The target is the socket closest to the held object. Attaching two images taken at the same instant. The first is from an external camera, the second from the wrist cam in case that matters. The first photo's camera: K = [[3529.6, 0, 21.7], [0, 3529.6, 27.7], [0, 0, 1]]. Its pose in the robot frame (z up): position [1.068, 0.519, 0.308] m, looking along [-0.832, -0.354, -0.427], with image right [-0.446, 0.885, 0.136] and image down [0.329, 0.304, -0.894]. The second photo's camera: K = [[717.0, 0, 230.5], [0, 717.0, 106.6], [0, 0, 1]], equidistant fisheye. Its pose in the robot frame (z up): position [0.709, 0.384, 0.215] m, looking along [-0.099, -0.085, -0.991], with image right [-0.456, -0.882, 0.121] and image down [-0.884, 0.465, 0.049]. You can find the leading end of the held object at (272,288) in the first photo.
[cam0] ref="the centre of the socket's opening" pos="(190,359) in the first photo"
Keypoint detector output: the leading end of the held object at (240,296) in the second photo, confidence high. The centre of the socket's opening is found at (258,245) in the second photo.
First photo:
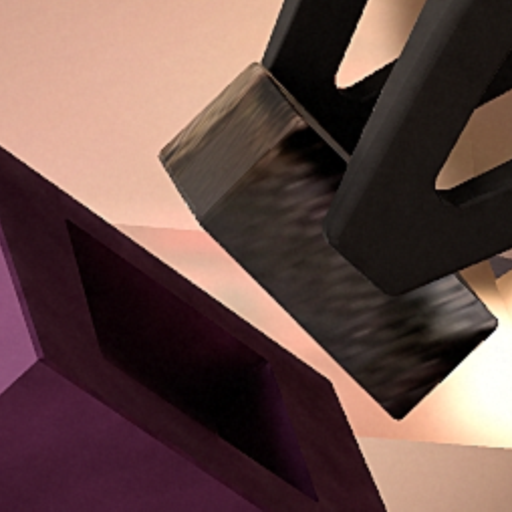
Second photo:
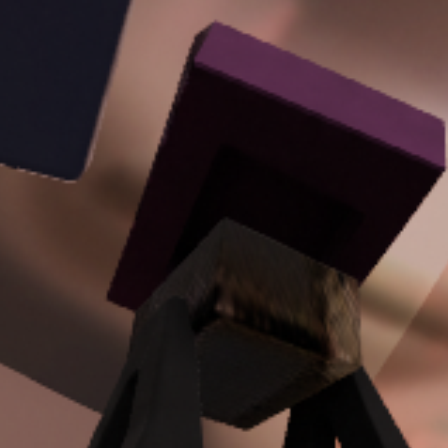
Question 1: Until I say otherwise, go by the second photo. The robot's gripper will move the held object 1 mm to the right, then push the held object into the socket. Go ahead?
No. Tilt the held object's tail end 8° to the left and 8° toward the viewer, pivoting on its leading end. Turn it 11° anticlockwise, as seen from its tail end. Then make that move, and guide it straight in.
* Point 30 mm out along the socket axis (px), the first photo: (345,220)
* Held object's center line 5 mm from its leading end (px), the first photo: (299,263)
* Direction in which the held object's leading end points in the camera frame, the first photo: [-0.72, 0.69, 0.08]
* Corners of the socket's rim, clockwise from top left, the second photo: (221,142), (373,206), (288,328), (160,277)
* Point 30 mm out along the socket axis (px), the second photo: (229,349)
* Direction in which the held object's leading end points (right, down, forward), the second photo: [0.10, -0.68, 0.73]
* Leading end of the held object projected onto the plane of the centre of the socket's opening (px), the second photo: (255,243)
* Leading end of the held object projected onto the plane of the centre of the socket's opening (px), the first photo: (190,362)
